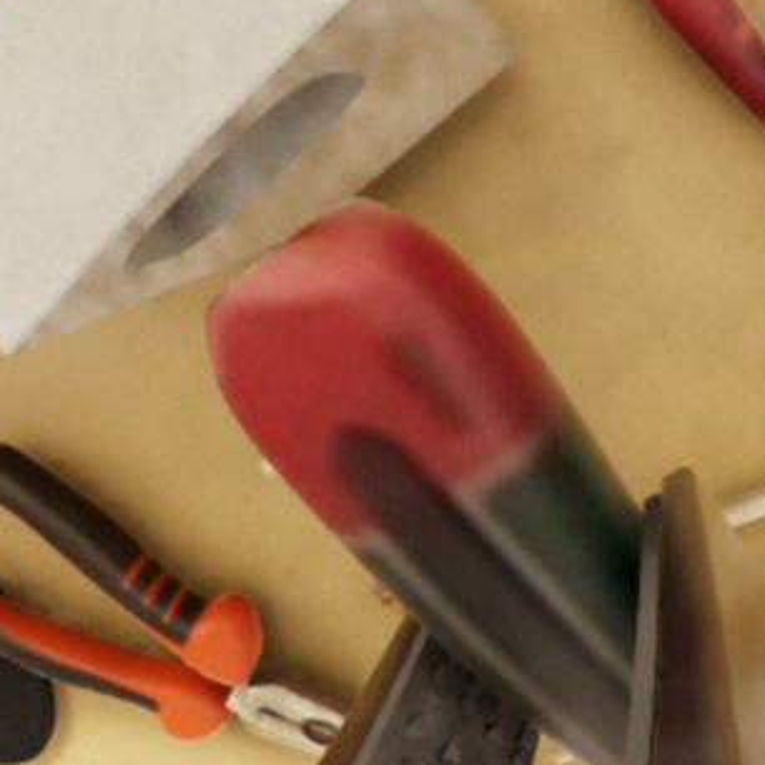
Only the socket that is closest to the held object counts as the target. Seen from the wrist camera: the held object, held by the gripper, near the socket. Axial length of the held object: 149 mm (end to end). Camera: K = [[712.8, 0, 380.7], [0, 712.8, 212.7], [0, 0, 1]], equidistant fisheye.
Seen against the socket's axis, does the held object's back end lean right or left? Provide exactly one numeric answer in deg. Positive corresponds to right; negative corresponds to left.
0.4
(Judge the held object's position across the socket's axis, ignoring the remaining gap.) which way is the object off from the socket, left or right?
left
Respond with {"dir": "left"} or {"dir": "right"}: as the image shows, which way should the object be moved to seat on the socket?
{"dir": "right"}
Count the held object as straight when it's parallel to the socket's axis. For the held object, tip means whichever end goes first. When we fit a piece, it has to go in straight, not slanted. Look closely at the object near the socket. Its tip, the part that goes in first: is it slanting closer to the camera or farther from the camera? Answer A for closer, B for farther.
A
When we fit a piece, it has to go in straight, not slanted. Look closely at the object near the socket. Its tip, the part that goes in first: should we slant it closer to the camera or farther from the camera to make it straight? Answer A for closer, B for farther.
B
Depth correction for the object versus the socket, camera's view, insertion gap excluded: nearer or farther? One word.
farther
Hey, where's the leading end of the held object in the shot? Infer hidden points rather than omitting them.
(277, 250)
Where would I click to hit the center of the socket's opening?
(241, 176)
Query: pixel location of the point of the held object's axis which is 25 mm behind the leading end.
(422, 433)
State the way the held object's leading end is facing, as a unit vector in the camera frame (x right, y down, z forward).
[-0.61, -0.79, 0.00]
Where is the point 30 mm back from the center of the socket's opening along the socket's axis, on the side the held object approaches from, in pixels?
(407, 392)
